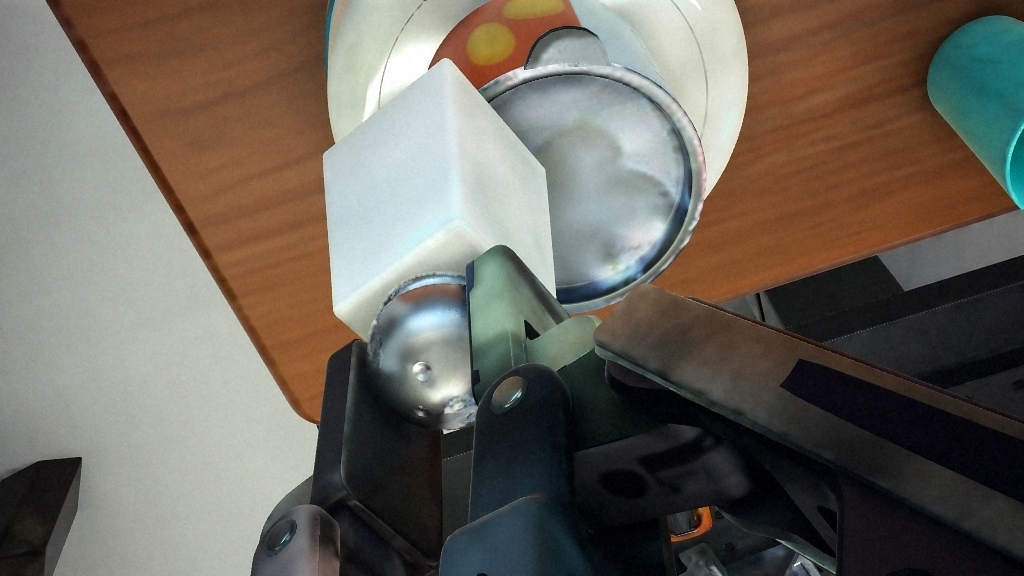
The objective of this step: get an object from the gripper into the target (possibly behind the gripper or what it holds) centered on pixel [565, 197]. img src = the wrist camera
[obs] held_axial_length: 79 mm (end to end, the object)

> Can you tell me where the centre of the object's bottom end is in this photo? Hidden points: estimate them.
(435,161)
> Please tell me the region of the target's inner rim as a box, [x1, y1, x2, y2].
[438, 76, 691, 303]
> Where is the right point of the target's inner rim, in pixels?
(692,175)
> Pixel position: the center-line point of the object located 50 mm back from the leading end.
(441,291)
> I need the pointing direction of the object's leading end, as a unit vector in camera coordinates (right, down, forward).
[-0.08, -0.56, 0.82]
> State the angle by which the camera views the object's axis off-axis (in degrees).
27°
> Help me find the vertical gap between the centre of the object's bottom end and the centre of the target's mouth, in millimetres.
1.1 mm
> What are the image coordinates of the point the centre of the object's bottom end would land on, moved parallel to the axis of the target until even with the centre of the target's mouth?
(435,159)
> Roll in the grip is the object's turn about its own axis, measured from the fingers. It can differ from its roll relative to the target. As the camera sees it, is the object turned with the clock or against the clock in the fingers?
against
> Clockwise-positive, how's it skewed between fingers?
-2°
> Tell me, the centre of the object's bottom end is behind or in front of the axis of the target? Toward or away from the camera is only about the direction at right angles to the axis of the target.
in front
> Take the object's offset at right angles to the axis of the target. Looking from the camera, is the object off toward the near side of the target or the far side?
Near side
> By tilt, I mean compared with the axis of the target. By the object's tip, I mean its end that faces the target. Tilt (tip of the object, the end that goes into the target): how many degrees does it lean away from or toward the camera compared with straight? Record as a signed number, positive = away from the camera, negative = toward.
-2°
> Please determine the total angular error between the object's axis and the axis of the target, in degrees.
2°
